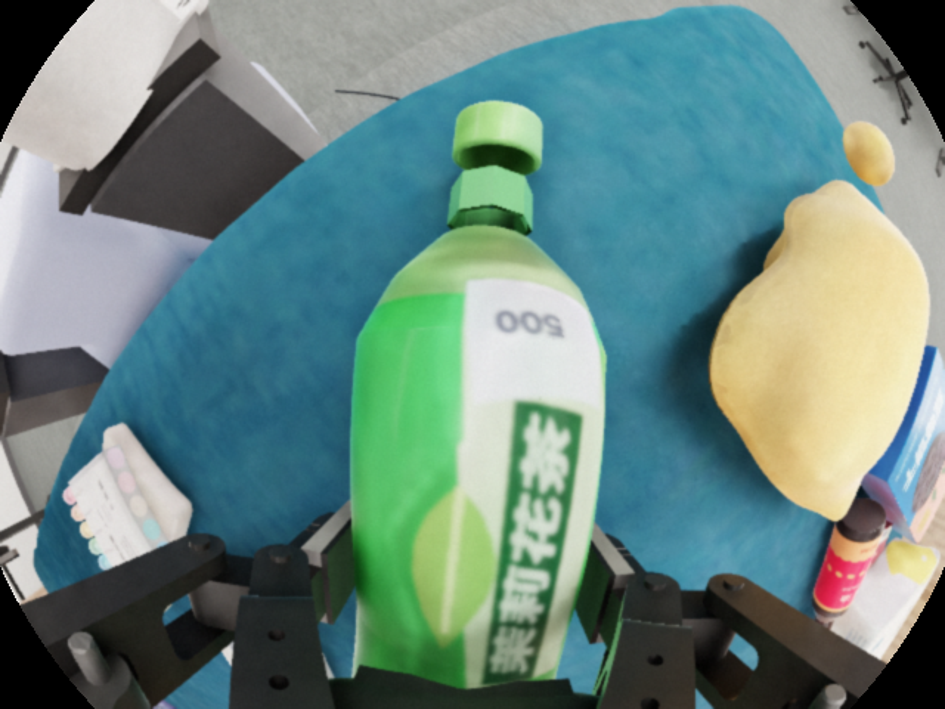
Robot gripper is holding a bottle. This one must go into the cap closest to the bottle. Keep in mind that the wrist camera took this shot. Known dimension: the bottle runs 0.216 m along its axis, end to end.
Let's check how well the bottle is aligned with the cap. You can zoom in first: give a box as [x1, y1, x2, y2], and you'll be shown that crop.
[250, 110, 660, 520]
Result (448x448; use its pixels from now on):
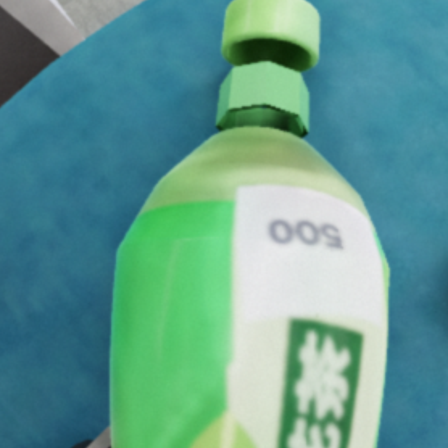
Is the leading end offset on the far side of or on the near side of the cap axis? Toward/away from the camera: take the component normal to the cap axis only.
Near side
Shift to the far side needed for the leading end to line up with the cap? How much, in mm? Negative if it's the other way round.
5.7
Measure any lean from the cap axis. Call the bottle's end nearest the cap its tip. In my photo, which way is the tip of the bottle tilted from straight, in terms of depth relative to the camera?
Away from the camera
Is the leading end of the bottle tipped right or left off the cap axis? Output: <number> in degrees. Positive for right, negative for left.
-1.1
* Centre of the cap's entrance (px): (269, 57)
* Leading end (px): (264, 88)
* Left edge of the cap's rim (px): (226, 54)
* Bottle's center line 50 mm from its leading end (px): (252, 255)
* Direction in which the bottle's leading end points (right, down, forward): [0.08, -0.98, 0.16]
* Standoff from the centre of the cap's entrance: 13.1 mm
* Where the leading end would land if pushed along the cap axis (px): (268, 49)
